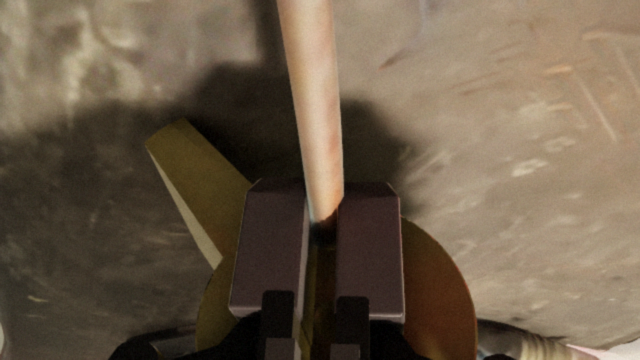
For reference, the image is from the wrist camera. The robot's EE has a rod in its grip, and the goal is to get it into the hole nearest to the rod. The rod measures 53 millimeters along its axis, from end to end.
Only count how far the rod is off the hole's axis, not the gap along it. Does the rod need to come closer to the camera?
Yes.

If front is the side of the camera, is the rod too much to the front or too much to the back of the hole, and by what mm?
Too much to the back, 8 mm.

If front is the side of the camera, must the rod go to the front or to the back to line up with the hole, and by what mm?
To the front, 8 mm.
